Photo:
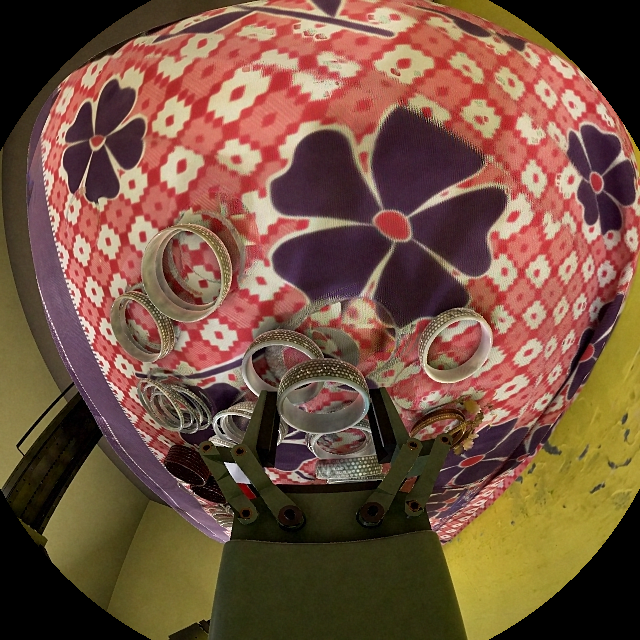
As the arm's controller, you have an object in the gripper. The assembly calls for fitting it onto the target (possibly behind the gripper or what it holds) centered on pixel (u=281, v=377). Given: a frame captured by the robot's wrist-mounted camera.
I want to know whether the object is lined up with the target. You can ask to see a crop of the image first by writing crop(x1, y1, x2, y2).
crop(170, 240, 440, 510)
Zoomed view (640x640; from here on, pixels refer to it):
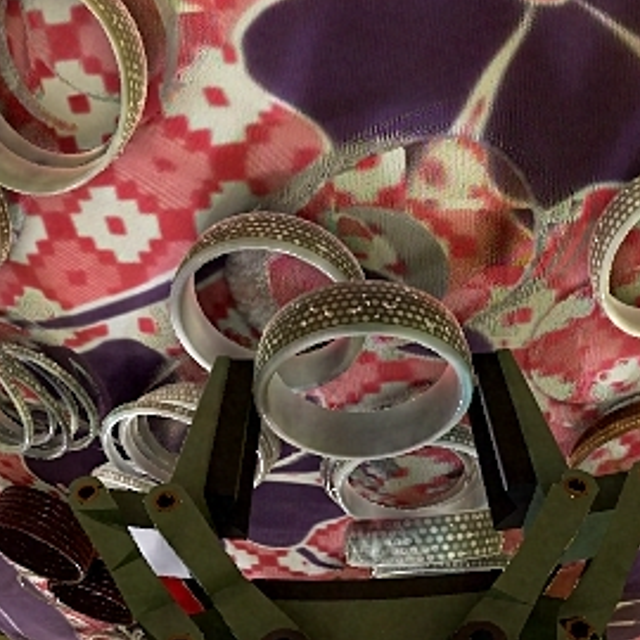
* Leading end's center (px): (362, 356)
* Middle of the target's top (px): (264, 325)
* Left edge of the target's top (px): (167, 307)
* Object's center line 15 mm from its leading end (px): (363, 393)
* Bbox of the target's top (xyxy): [168, 239, 365, 395]
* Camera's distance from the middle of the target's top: 19.0 cm
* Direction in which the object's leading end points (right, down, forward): [-0.02, -0.52, 0.85]
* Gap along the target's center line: 6 mm
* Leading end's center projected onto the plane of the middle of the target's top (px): (362, 344)
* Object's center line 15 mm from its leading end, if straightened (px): (360, 389)
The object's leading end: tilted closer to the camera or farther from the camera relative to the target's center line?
Closer
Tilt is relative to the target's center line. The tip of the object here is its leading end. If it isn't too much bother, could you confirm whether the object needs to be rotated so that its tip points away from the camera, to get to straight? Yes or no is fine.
Yes
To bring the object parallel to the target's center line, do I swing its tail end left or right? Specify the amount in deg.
Left, 4.6°
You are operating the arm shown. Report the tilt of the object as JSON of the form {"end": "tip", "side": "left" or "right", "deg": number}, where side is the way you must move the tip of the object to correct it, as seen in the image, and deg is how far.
{"end": "tip", "side": "right", "deg": 4.6}
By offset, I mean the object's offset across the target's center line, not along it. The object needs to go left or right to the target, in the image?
Left
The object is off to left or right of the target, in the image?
Right
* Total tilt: 6.8°
